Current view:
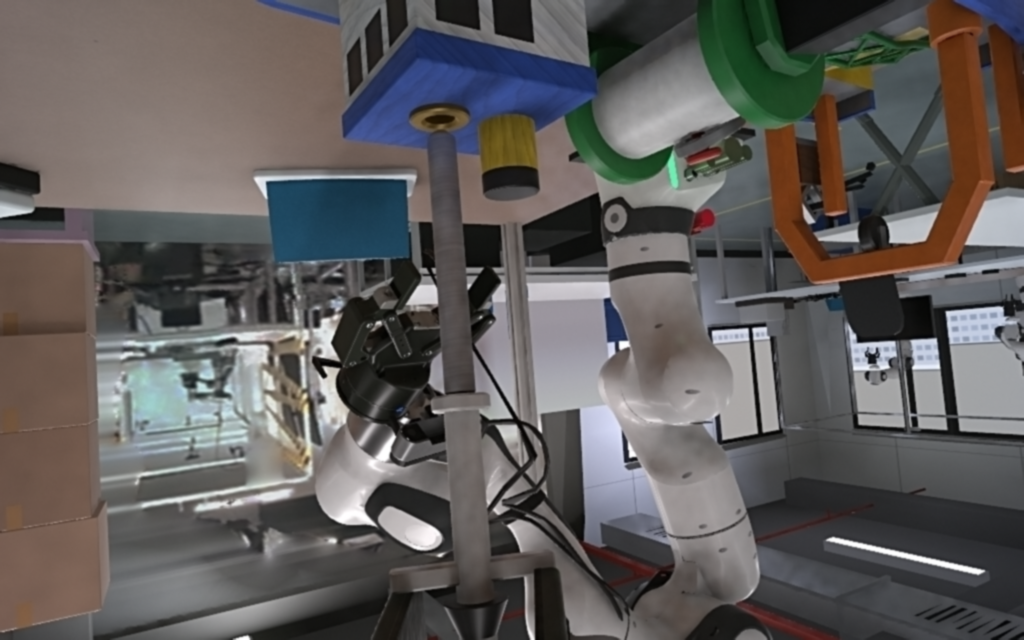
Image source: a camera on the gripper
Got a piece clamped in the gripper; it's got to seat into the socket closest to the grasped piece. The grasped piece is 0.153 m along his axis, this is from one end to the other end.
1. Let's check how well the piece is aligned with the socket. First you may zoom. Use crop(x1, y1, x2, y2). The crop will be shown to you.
crop(390, 80, 540, 230)
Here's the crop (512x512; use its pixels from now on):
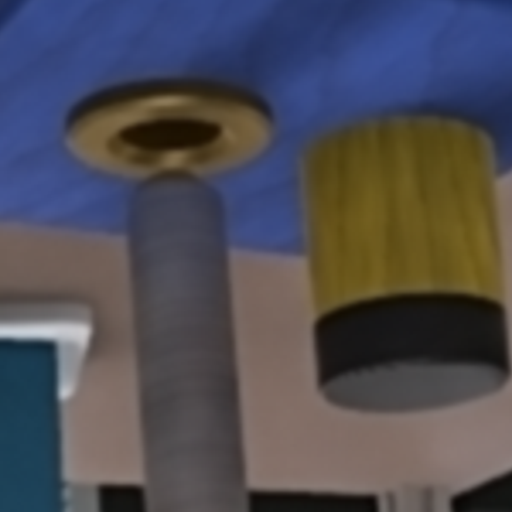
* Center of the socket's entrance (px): (171, 143)
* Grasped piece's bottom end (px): (173, 183)
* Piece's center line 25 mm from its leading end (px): (195, 477)
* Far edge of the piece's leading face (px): (174, 204)
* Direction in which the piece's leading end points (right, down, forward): [-0.09, -0.98, 0.18]
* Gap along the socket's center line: 4.5 mm
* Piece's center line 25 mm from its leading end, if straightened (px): (195, 488)
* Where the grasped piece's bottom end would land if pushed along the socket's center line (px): (169, 129)
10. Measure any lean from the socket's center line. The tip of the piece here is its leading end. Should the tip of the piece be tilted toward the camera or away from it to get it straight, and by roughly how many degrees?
Toward the camera, 7°
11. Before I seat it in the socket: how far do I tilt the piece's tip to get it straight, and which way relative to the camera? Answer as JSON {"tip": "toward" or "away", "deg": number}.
{"tip": "toward", "deg": 7}
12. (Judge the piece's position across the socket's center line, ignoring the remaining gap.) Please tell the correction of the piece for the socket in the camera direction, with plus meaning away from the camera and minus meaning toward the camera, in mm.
+3.1 mm
